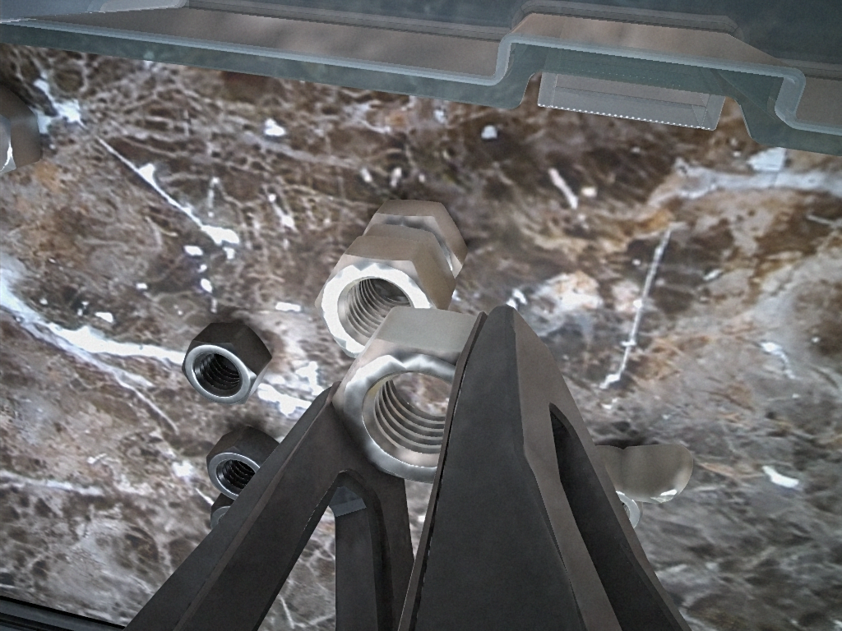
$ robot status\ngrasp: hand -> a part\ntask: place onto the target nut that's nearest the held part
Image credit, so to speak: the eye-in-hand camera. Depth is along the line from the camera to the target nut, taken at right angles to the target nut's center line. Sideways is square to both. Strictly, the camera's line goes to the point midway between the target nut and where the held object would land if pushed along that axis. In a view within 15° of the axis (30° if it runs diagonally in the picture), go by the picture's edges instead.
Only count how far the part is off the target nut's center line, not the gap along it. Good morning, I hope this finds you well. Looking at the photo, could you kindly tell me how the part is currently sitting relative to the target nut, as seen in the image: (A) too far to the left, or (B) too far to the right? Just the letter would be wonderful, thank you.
B

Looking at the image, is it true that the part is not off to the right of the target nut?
No

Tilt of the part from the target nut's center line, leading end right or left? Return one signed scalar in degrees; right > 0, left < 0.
0

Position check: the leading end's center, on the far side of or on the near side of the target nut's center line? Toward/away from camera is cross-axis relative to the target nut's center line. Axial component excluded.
near side

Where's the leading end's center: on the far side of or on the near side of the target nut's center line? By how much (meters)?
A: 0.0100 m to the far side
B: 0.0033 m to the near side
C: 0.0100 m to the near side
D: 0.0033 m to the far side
C
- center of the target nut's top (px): [376, 314]
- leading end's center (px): [436, 373]
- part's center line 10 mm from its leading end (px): [422, 411]
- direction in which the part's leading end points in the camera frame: [0.22, -0.46, 0.86]

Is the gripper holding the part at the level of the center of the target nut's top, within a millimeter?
no
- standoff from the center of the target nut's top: 0.0240 m
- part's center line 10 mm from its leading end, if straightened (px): [422, 411]
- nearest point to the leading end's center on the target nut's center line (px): [336, 380]
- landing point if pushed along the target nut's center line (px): [460, 305]
